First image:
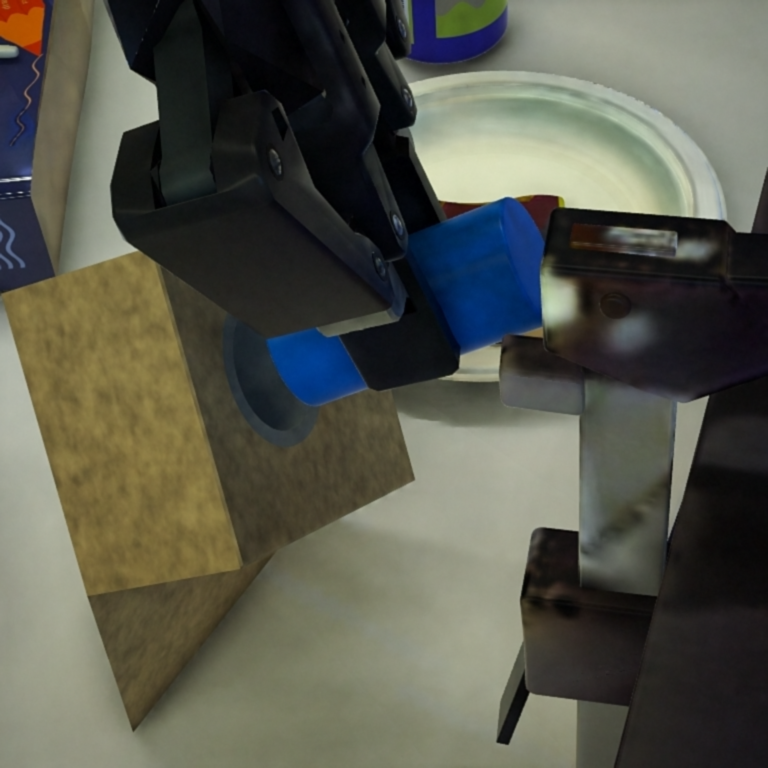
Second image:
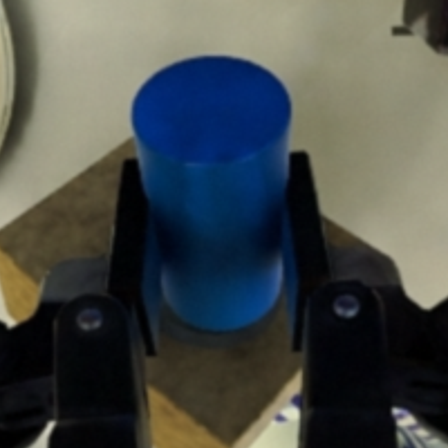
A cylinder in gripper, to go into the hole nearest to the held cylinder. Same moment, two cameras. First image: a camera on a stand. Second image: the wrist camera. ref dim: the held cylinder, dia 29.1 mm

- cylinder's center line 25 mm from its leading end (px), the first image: [390, 311]
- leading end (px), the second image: [221, 280]
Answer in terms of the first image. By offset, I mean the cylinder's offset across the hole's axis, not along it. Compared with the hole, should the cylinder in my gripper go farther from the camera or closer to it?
It should go farther from the camera.
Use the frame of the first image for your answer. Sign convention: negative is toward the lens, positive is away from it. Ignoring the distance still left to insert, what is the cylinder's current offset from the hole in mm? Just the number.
-4.9
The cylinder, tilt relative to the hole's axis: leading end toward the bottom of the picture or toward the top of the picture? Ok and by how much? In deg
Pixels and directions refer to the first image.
5° down
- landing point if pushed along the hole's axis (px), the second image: [216, 300]
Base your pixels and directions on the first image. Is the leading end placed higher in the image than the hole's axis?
yes
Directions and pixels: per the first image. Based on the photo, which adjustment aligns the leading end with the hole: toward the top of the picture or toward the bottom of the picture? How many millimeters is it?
2.9 mm down
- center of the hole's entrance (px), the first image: [273, 365]
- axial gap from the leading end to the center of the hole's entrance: 10.4 mm
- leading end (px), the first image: [295, 347]
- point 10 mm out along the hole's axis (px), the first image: [308, 356]
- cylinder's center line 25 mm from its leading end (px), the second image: [217, 220]
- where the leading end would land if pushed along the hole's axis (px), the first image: [259, 356]
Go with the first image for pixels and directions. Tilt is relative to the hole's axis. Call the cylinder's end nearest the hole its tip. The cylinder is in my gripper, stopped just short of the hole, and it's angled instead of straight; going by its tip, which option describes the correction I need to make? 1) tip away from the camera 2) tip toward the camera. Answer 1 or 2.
1
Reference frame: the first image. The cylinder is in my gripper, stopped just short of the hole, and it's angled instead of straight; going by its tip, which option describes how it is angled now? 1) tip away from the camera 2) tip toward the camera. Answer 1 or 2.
2
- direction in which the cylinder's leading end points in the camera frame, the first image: [-0.87, 0.31, 0.39]
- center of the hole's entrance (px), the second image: [209, 282]
